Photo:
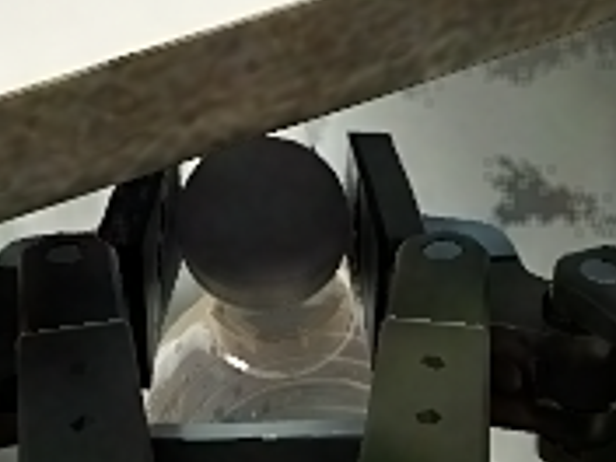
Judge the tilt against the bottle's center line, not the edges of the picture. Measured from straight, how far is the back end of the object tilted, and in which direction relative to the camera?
14°, toward the camera

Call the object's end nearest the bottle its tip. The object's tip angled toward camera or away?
away

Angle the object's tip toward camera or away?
toward

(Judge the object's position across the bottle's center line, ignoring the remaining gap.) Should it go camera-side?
Yes.
